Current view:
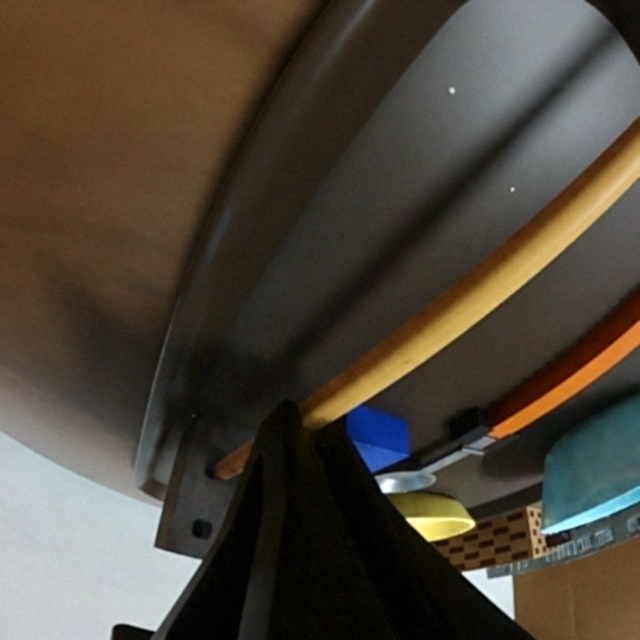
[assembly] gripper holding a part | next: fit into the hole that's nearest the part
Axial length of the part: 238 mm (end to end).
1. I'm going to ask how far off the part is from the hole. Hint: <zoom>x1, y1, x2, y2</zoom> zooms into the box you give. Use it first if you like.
<zoom>170, 410, 270, 510</zoom>
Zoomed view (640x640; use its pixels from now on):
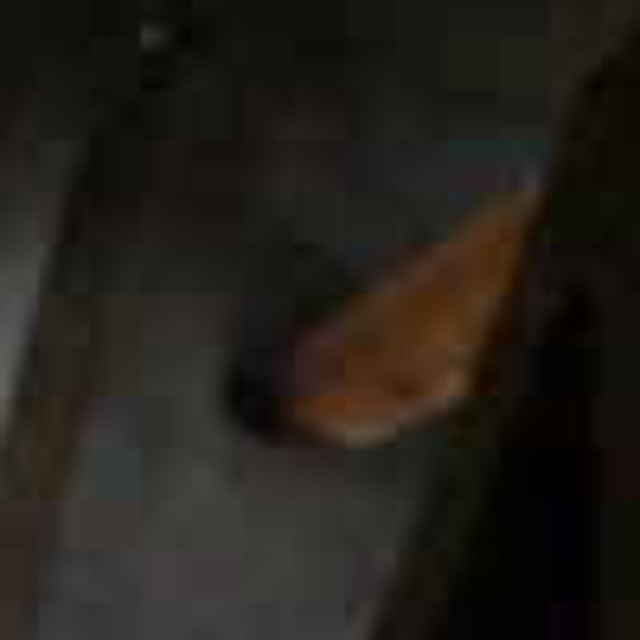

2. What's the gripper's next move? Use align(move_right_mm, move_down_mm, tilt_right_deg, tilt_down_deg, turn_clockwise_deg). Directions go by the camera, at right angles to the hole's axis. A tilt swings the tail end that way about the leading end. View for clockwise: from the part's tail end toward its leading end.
align(-3.4, 0.3, 0, 1, 0)
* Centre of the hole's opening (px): (282, 385)
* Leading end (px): (335, 391)
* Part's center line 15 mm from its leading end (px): (419, 341)
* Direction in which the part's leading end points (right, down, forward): [-0.56, 0.57, 0.60]
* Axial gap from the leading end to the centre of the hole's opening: 0.7 mm
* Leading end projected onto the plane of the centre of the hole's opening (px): (332, 392)
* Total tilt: 1°
